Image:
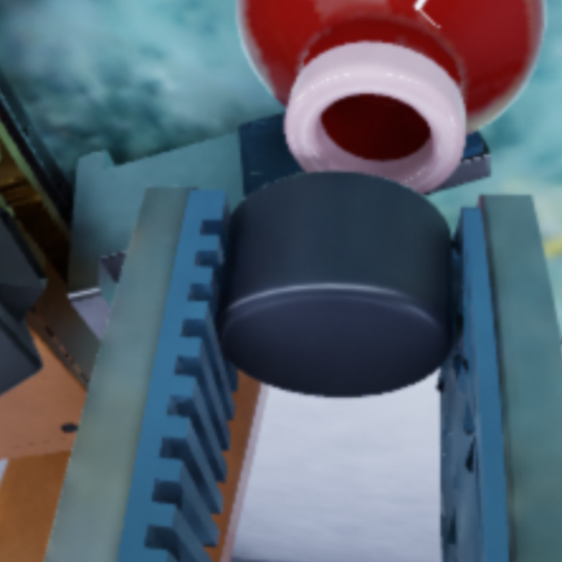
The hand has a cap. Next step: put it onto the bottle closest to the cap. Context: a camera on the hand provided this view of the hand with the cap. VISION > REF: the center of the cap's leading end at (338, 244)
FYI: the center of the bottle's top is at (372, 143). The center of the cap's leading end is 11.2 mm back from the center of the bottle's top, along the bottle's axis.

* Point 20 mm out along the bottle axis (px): (351, 282)
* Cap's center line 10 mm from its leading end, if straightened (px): (325, 318)
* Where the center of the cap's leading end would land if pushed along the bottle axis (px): (350, 173)

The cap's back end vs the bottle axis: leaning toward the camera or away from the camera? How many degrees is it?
Away, 1 deg

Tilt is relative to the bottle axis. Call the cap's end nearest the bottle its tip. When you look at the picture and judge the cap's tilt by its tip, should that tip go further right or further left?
The tip should go further right.

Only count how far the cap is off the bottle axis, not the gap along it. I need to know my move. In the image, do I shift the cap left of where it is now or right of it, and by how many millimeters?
Right of it, 2.0 mm

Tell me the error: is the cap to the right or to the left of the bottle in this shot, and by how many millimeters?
To the left, 2.0 millimeters

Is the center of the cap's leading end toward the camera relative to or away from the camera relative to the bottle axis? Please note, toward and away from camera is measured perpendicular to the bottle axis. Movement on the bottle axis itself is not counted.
Away

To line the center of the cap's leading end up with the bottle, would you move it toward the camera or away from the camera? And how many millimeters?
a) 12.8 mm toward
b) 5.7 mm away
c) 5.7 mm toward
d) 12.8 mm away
c
